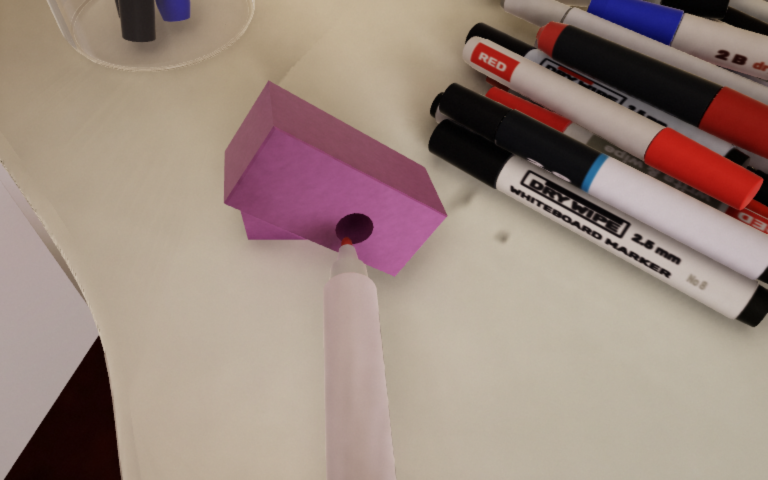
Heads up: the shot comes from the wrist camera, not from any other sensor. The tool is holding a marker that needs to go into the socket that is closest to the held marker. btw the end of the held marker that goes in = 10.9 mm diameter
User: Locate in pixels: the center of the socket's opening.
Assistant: [354, 228]
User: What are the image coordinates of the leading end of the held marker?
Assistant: [346, 237]
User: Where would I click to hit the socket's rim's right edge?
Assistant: [373, 224]
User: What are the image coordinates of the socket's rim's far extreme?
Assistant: [358, 243]
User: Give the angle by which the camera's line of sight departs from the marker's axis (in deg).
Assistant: 40
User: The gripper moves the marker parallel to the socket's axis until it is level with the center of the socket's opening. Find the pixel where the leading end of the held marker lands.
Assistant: [344, 230]
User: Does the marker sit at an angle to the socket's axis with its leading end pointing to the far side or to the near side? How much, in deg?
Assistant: 1° to the near side
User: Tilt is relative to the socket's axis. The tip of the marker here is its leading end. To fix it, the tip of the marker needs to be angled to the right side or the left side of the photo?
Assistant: It needs to be angled to the left side.
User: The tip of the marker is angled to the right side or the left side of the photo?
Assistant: It is angled to the right side.
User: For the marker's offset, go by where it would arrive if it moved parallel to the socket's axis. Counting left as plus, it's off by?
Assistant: 3.1 mm
